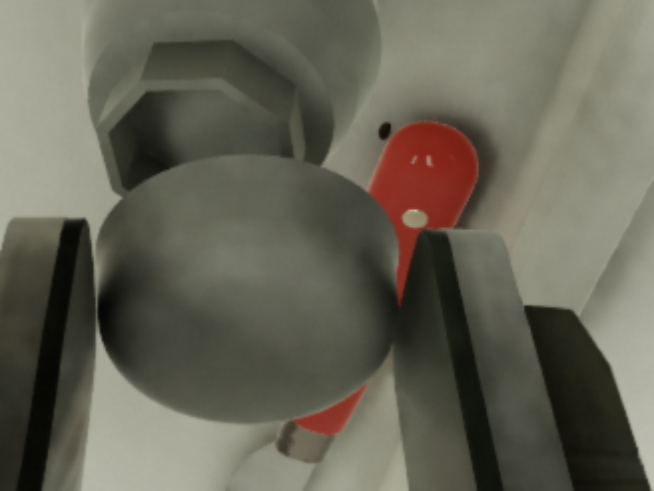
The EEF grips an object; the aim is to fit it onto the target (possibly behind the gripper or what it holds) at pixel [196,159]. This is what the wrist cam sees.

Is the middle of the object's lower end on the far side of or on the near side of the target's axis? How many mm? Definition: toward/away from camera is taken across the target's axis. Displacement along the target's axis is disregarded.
3 mm to the near side
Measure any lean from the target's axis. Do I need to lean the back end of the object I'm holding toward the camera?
Yes.
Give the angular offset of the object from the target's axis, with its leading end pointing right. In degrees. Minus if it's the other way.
-10
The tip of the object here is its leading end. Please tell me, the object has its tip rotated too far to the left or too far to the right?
Too far to the left.
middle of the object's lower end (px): [246, 262]
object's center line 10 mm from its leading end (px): [248, 350]
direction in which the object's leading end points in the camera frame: [0.00, -0.60, 0.80]
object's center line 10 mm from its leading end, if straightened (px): [230, 344]
